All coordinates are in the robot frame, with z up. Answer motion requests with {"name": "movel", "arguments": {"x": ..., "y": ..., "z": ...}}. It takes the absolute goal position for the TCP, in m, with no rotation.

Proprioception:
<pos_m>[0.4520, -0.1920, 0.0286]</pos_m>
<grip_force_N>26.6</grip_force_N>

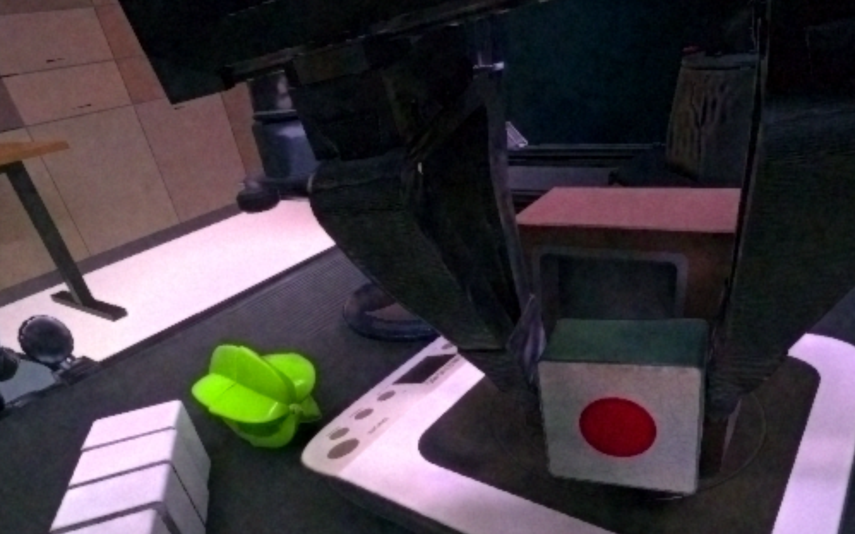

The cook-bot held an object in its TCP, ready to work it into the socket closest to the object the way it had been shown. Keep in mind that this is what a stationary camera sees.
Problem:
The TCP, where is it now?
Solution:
[0.4520, -0.1920, 0.0286]
